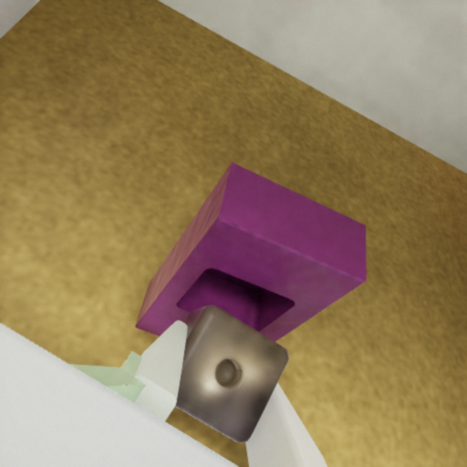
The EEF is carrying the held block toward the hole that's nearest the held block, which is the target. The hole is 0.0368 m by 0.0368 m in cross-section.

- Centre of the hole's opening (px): [233, 304]
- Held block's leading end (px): [239, 327]
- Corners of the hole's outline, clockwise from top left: [208, 265], [298, 302], [253, 336], [173, 306]
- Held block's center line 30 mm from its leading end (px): [199, 401]
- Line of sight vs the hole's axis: 60.9°
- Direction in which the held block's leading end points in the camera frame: [0.48, -0.82, 0.31]
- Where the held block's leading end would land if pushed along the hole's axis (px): [243, 306]

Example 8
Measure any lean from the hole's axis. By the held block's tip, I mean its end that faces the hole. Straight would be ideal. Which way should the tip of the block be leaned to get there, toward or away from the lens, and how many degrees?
Away from the lens, 17.6°

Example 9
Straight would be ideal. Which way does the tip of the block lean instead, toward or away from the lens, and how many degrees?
Toward the lens, 17.6°

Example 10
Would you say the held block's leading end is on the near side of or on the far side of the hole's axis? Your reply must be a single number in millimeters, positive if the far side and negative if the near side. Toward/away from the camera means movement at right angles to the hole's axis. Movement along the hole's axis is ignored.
0.1

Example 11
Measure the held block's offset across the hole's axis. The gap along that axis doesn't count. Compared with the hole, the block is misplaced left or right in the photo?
Right

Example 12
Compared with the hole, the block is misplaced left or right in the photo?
Right

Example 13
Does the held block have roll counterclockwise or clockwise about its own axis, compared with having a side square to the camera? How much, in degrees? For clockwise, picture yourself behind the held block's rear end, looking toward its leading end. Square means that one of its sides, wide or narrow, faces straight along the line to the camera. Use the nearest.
Clockwise, 13.2°

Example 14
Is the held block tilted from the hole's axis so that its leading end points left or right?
Right
